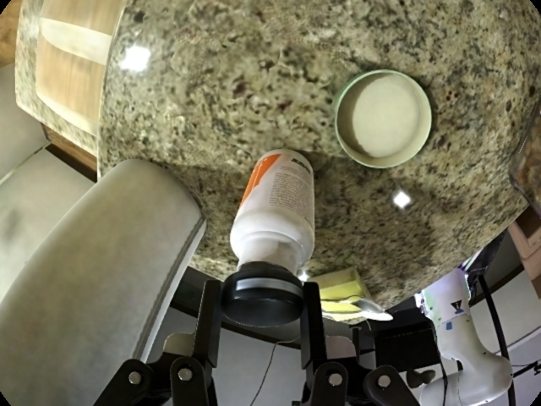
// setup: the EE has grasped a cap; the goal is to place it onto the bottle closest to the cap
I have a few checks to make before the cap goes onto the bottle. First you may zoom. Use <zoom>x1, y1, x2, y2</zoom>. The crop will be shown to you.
<zoom>210, 230, 330, 350</zoom>
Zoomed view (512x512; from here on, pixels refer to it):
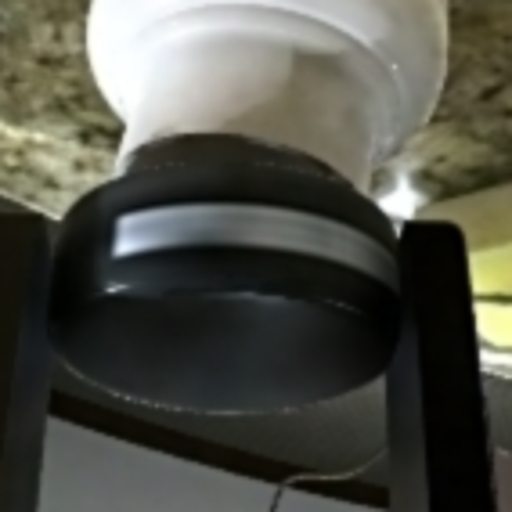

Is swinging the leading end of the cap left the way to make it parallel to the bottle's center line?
no
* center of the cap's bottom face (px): (227, 251)
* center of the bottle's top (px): (237, 209)
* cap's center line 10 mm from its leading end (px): (226, 327)
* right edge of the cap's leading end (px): (394, 257)
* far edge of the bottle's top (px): (226, 267)
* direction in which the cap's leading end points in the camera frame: [0.00, -0.64, 0.77]
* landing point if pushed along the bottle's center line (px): (235, 207)
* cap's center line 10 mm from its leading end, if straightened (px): (213, 325)
